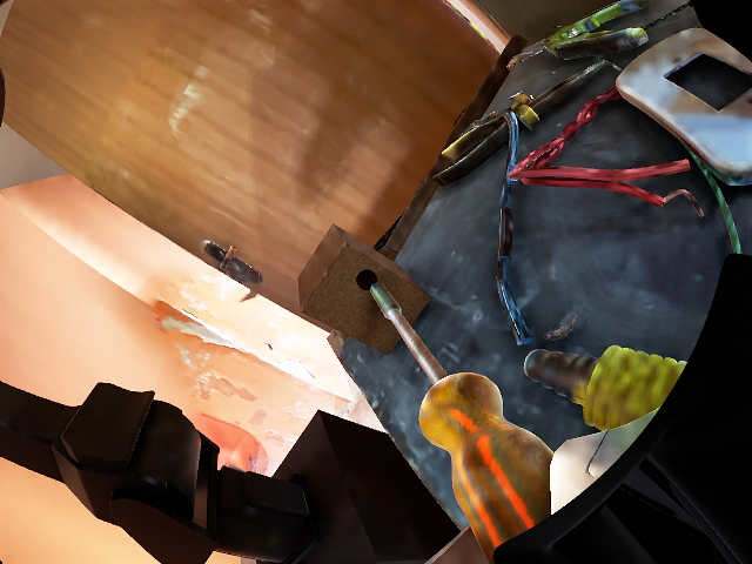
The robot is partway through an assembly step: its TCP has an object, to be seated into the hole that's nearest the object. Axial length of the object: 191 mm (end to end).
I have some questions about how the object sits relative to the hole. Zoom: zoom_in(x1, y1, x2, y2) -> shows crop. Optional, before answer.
zoom_in(330, 210, 450, 330)
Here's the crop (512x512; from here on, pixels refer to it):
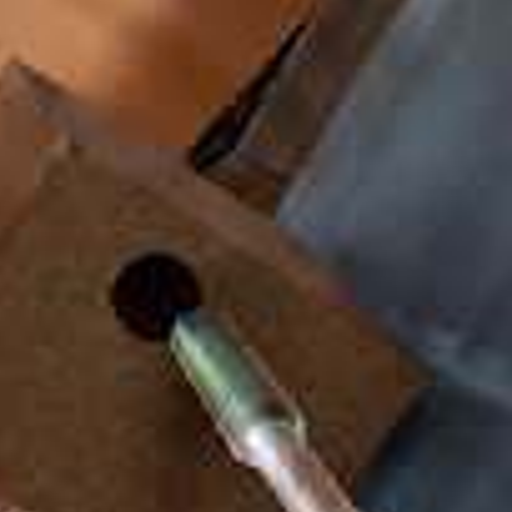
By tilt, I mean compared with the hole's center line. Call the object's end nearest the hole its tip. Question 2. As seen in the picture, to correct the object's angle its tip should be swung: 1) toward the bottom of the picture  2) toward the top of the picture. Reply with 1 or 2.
2
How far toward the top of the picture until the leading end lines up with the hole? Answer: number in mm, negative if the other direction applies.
6.0
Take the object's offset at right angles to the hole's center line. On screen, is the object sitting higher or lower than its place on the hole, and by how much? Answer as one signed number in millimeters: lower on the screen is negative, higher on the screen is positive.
-6.0 mm
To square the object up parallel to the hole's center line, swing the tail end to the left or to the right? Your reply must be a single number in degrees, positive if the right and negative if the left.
1
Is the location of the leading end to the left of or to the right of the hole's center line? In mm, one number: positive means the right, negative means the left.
6.0
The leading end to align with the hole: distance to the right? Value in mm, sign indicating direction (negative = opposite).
-6.0
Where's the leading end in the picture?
(203, 337)
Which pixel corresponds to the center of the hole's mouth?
(157, 298)
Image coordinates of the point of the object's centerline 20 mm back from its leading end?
(241, 396)
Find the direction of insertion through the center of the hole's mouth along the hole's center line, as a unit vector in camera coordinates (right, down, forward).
[-0.25, -0.36, 0.90]
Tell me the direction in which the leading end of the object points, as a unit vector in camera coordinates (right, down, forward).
[-0.23, -0.33, 0.92]
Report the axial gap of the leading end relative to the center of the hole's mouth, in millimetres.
0.5
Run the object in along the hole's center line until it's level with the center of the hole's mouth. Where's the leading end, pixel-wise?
(202, 336)
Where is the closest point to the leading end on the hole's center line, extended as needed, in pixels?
(158, 299)
